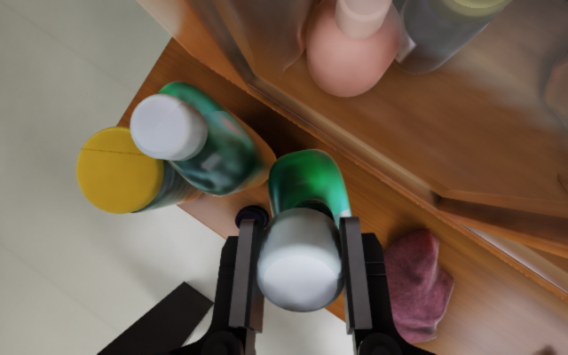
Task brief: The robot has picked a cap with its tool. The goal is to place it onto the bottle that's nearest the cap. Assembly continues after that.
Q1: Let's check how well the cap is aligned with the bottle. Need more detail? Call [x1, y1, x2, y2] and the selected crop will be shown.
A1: [240, 180, 360, 300]
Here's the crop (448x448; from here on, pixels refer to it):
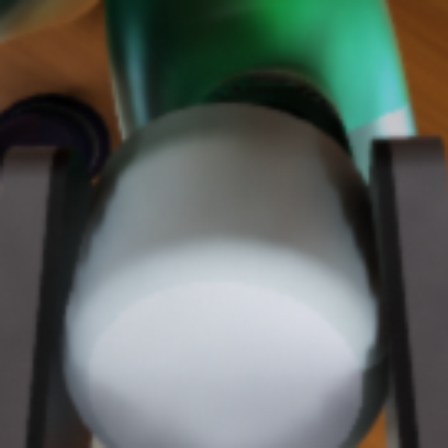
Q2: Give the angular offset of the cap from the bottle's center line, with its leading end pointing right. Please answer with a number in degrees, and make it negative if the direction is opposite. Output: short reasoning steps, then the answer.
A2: Leading end at (231, 224)
20 mm back along its center line: (225, 359)
If it were straight, that would be at (224, 269)
The difference has a component of 0.4 px left
At about 10.78 px/mm, that's 0.4 / 10.78 = 0.0 mm
Its rear end leans asin(0.0 / 20) = 0° that way
Answer: 0
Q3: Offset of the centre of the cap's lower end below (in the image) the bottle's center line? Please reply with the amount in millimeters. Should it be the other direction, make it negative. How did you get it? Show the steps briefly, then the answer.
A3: Leading end at (231, 224), bottle at (265, 177)
Gap along the axis ≈ 17.4 mm
Pushed straight on, it lands at (235, 196)
Its miss has a component of 19.4 px down in the image
Scale that way ≈ 8.18 px/mm
Offset = 19.4 / 8.18 = 2.4 mm
Answer: 2.4
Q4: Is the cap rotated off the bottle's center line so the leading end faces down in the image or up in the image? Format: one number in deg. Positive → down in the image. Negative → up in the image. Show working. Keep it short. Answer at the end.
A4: Leading end at (231, 224)
20 mm back along its center line: (225, 359)
If it were straight, that would be at (224, 269)
The difference has a component of 95.9 px down in the image
At about 10.83 px/mm, that's 95.9 / 10.83 = 8.9 mm
Its rear end leans asin(8.9 / 20) = 26° that way, so its leading end points up in the image
Answer: -26
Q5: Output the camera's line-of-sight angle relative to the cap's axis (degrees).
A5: 38
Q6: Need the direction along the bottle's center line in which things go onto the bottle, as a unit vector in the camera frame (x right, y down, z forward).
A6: [0.09, -0.01, 1.00]
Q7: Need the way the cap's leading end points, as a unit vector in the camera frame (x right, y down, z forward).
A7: [0.08, -0.45, 0.89]
